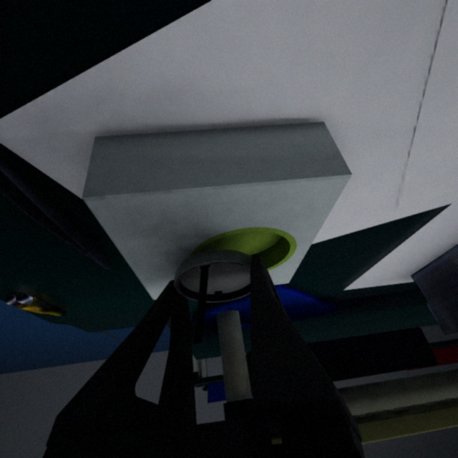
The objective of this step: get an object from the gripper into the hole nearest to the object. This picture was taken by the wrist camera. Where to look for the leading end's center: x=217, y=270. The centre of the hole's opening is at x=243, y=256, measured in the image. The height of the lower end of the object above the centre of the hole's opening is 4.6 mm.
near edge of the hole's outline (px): x=242, y=232
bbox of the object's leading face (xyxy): [176, 246, 257, 288]
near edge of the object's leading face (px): x=212, y=247
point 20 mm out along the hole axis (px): x=249, y=290
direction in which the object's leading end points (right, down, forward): [-0.09, -0.77, 0.63]
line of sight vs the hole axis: 64°
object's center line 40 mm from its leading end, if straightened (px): x=227, y=345
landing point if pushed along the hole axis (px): x=216, y=262
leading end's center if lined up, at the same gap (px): x=244, y=264
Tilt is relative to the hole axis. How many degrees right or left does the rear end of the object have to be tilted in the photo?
2° right.
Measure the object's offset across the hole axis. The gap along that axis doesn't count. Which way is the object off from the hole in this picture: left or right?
left
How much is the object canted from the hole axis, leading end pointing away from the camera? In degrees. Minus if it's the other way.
6
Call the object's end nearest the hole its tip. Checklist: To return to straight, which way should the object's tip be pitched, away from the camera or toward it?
The tip should be pitched 6° toward the camera.
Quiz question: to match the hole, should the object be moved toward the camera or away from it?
Toward it
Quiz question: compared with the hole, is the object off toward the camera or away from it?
Away from it
